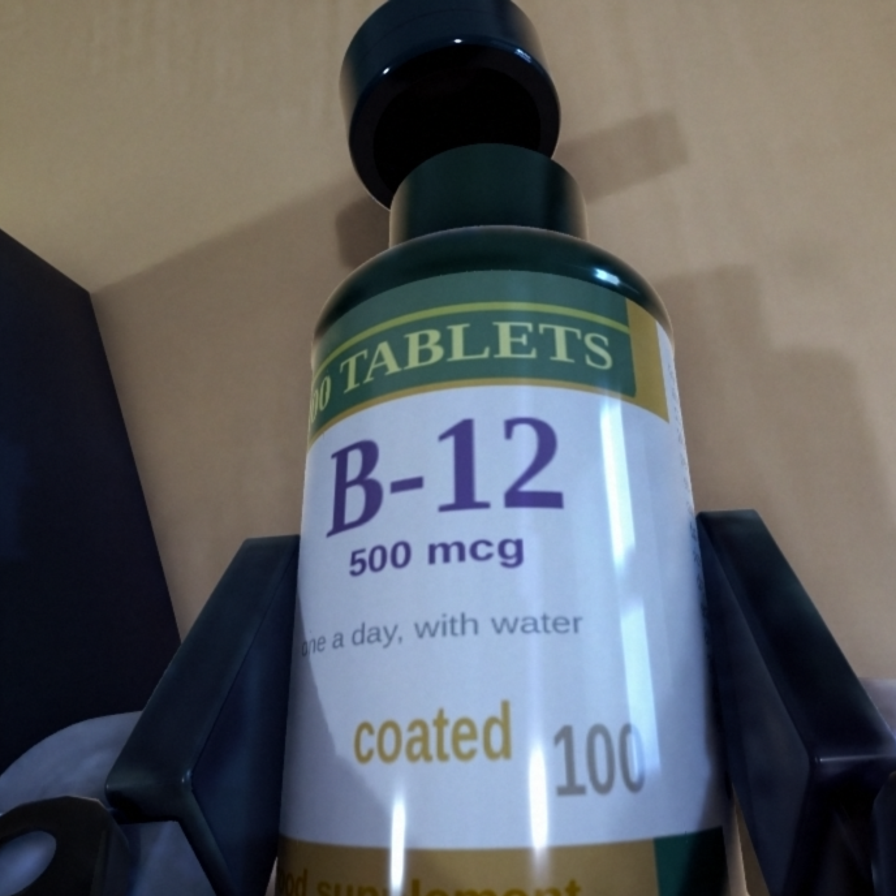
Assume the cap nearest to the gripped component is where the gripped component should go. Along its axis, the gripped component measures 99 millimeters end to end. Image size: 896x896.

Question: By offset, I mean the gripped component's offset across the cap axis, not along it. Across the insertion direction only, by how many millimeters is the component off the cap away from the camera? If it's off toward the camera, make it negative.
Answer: -8.6 mm
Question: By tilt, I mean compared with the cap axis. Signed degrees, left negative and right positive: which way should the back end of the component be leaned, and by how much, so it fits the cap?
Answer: +10°
